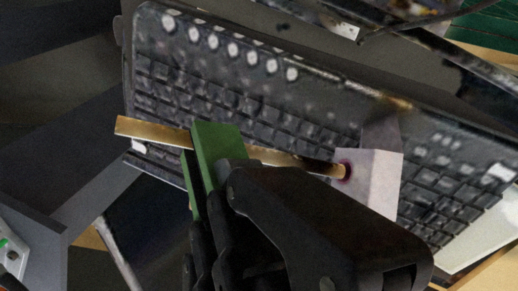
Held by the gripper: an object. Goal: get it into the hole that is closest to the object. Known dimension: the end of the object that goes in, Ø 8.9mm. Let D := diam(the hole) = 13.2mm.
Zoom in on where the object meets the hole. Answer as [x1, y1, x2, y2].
[280, 130, 380, 230]
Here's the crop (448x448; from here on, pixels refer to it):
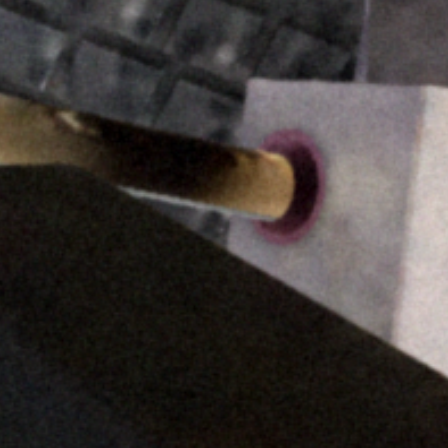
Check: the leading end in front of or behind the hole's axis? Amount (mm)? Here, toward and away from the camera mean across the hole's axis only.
In front, 3 mm
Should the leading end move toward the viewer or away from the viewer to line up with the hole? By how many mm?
Away, 3 mm
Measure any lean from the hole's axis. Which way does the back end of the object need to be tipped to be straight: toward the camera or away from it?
The back end needs to be tipped toward the camera.
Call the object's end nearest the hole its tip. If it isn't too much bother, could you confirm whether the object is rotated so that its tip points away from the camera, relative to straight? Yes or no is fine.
No
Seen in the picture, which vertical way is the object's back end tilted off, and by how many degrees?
Up, 3.8°
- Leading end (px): (274, 188)
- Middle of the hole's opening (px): (284, 186)
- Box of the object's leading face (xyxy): [253, 155, 295, 221]
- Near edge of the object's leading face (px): (295, 190)
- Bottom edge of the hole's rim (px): (278, 235)
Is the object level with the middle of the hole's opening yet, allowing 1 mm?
No
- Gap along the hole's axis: 4 mm
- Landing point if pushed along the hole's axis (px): (298, 191)
